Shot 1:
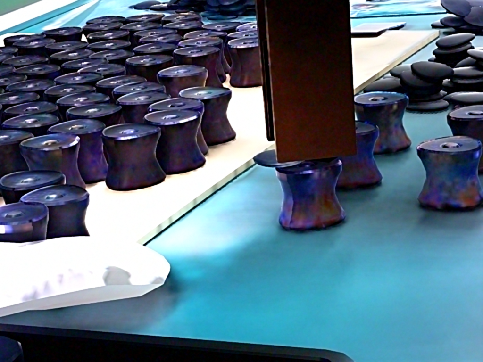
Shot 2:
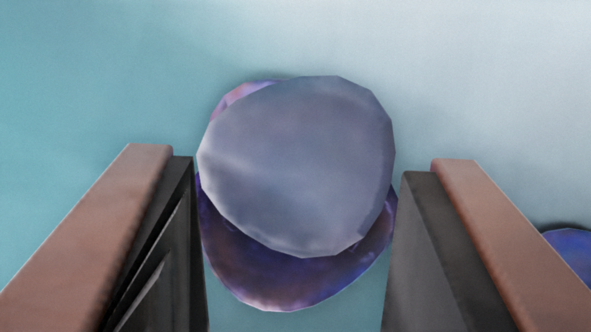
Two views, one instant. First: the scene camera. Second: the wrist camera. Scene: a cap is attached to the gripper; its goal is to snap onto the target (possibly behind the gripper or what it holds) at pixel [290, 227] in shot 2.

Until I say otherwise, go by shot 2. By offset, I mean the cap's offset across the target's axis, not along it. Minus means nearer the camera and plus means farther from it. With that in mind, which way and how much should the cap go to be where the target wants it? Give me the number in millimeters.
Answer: +8.3 mm

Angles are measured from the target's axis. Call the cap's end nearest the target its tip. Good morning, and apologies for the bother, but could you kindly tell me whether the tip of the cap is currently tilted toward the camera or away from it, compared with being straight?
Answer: Away

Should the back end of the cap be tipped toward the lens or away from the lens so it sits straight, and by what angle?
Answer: Away from the lens, 2°

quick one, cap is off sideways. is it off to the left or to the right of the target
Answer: to the right

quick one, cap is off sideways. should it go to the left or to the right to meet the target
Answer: to the left
